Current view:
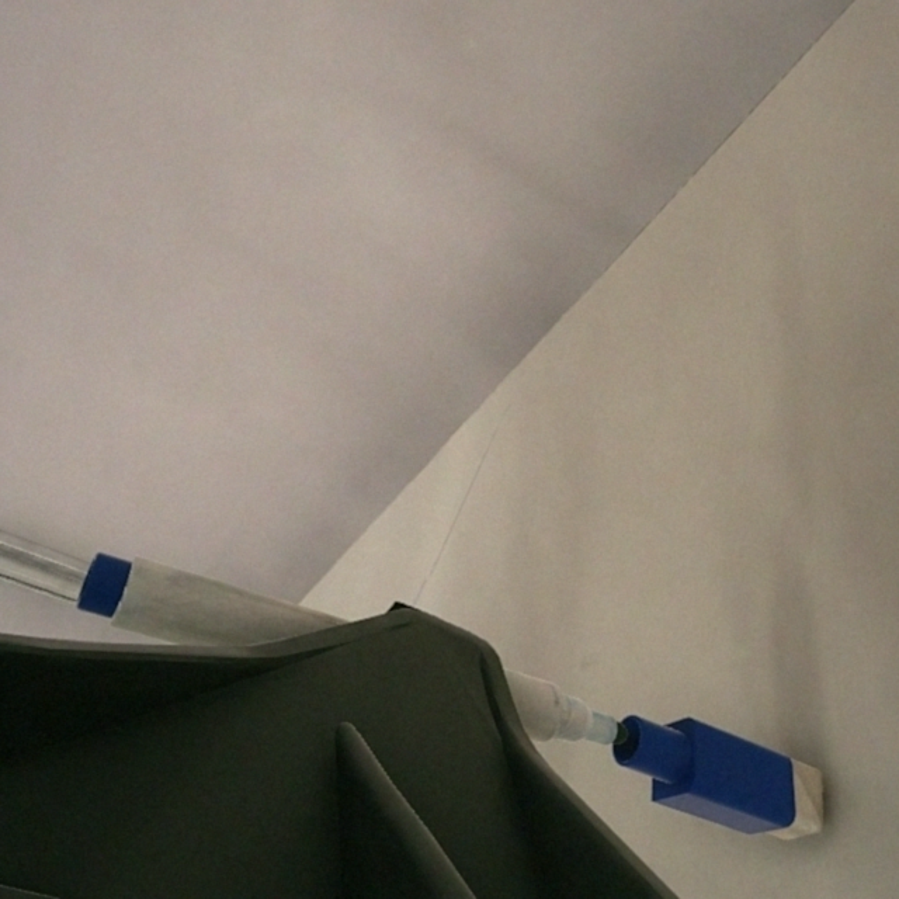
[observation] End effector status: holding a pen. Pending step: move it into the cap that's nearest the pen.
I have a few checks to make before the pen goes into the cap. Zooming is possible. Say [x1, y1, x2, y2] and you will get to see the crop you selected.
[450, 629, 720, 899]
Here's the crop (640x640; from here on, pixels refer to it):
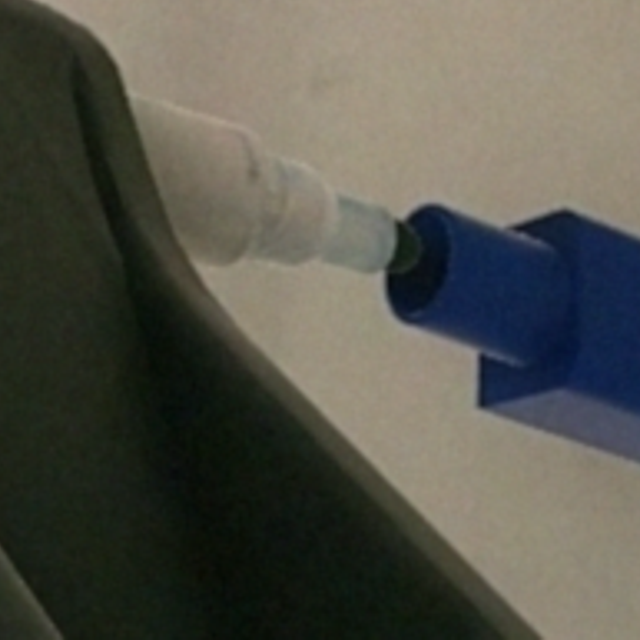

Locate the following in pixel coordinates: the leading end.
(415, 251)

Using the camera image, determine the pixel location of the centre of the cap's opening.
(418, 262)

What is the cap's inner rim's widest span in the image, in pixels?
105

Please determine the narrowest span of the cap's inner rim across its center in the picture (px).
58

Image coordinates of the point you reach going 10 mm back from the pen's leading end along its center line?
(298, 217)

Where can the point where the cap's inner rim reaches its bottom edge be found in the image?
(403, 313)

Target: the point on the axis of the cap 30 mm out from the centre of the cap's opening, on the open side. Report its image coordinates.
(67, 132)

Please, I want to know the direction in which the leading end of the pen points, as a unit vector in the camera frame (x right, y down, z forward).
[0.86, 0.35, 0.37]

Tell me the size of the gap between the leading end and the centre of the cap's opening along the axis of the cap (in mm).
5.9

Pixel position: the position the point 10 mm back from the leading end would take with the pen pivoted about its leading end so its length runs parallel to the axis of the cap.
(295, 206)

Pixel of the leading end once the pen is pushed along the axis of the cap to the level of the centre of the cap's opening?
(484, 276)

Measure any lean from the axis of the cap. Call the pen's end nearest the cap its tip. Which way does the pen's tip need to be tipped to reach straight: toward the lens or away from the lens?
Toward the lens, by 4.0°.

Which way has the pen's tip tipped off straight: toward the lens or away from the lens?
Away from the lens, by 4.0°.

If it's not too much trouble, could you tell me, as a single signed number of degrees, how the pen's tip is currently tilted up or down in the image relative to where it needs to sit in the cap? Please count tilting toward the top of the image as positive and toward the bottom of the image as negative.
+3.4°

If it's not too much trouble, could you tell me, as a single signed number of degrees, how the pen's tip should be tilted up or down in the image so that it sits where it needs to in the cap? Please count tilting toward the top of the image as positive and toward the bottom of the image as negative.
-3.4°

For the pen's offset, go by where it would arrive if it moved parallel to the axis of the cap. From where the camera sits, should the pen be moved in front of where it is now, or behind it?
behind

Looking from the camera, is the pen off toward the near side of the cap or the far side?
Near side

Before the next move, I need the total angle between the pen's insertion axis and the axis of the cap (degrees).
5.2
